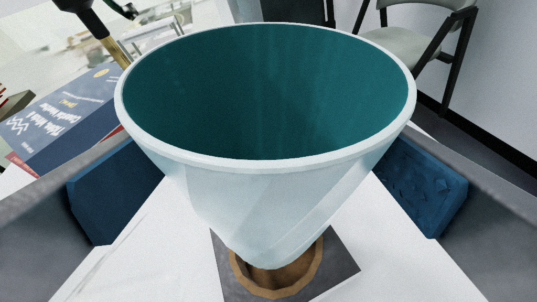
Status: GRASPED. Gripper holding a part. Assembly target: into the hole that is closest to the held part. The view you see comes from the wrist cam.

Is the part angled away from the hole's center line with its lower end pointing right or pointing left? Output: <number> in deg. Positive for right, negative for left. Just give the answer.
-13
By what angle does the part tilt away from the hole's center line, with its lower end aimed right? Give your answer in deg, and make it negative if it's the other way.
-13
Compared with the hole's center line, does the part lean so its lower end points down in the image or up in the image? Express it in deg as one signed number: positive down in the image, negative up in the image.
2
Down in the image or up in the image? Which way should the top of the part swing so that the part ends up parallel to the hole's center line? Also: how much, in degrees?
2 degrees down
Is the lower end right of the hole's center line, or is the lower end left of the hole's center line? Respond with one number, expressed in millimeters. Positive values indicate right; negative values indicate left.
0.8
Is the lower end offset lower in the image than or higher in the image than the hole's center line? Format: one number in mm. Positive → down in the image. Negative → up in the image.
-3.6
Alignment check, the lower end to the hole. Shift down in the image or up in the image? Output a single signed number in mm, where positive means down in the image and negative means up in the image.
3.6
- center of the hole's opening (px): [273, 239]
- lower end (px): [269, 226]
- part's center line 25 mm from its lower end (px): [268, 212]
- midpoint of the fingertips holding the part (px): [267, 129]
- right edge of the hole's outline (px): [315, 236]
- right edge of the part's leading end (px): [307, 226]
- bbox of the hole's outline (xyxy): [234, 201, 315, 289]
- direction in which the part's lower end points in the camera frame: [0.01, 0.68, 0.73]
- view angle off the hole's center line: 21 degrees
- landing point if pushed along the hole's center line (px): [274, 235]
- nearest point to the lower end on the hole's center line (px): [268, 231]
